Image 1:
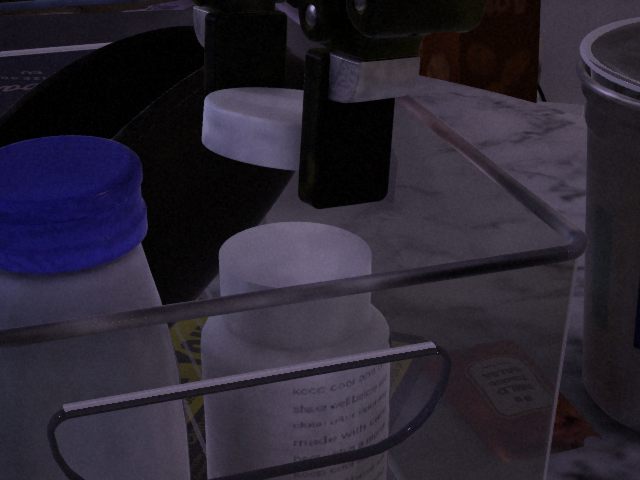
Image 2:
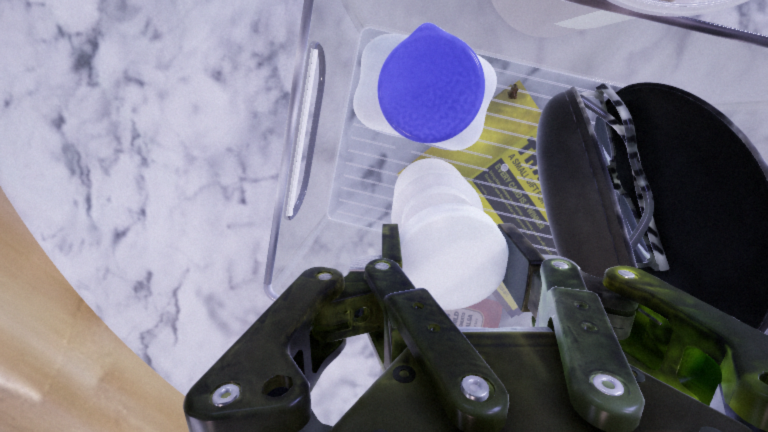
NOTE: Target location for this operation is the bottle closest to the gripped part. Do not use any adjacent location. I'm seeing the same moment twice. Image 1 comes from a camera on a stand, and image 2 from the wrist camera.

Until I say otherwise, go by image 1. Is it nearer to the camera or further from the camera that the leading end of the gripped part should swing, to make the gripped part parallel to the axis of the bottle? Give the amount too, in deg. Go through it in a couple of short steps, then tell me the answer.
Leading end at (293, 149)
10 mm back along its center line: (296, 110)
If it were straight, that would be at (292, 111)
The difference has a component of 1.8 px further from the camera
At about 1.29 px/mm, that's 1.8 / 1.29 = 1.4 mm
Its tail end leans asin(1.4 / 10) = 8° that way, so its leading end points nearer to the camera
Final answer: 8° further
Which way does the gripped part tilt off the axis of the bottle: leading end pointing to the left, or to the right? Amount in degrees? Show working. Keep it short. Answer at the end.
Leading end at (293, 149)
10 mm back along its center line: (296, 110)
If it were straight, that would be at (292, 111)
The difference has a component of 4.2 px to the right
At about 3.96 px/mm, that's 4.2 / 3.96 = 1.1 mm
Its tail end leans asin(1.1 / 10) = 6° that way, so its leading end points to the left
Final answer: 6° left
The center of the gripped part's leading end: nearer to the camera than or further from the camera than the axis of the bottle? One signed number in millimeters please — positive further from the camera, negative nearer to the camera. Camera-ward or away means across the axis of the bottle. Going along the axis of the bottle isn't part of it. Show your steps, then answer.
Image 1: leading end at (293, 149), bottle at (295, 253)
Image 2: leading end at (448, 251), bottle at (441, 231)
Let g be the gap along the axis, d the offset away from image 1's camera, and s the offset to the right in image 1
s ≈ -0.4 mm
In image 1 it looks 26.5 mm out along the axis: 0.9 g + 0.44 d = 26.5
In image 2 it looks 0.2 mm across the axis (right is positive): 0.66 d - 0.76 s = 0.2
Solving: g = 29.5 mm, d = -0.2 mm
Final answer: -0.2
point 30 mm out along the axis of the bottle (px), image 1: (294, 147)
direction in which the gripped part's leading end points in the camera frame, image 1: [-0.11, 0.95, 0.29]
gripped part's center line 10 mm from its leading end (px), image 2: (452, 263)
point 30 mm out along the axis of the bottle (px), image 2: (447, 252)
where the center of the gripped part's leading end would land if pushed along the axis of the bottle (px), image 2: (441, 230)
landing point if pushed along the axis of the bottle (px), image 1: (293, 253)
